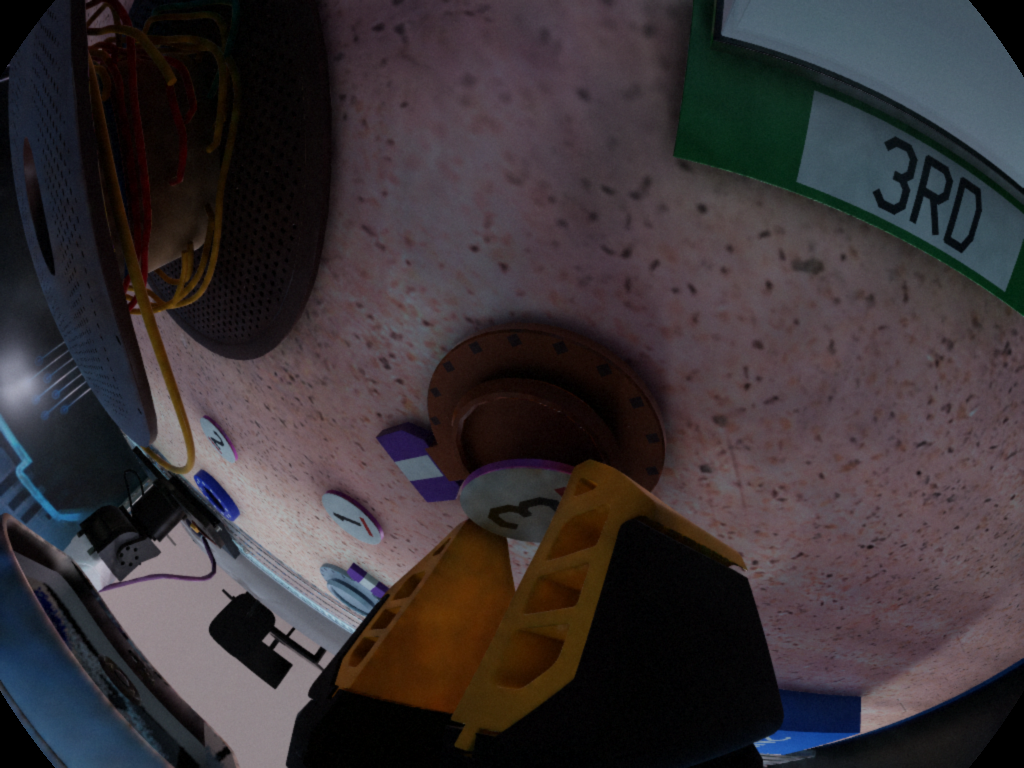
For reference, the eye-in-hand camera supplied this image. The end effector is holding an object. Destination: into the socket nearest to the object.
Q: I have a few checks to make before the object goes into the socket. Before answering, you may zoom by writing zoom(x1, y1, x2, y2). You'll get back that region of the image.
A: zoom(380, 330, 730, 680)
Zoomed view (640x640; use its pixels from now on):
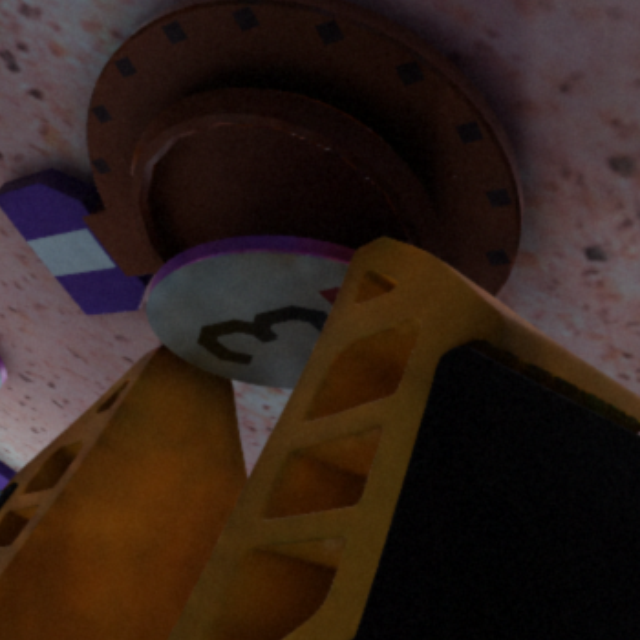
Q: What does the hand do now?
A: Tilt the object's tail end 16° left and 5° to the near side, pivoting on its leading end. Shift the object 6.5 mm left and 5.0 mm to the near side. Then guide it straight in.
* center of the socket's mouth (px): [269, 243]
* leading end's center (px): [284, 313]
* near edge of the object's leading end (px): [328, 239]
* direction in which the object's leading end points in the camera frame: [0.12, -0.68, 0.72]
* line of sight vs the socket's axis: 49°
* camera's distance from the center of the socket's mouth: 11.2 cm
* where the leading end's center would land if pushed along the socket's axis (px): [299, 281]
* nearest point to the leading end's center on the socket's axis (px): [253, 275]
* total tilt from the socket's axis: 17°
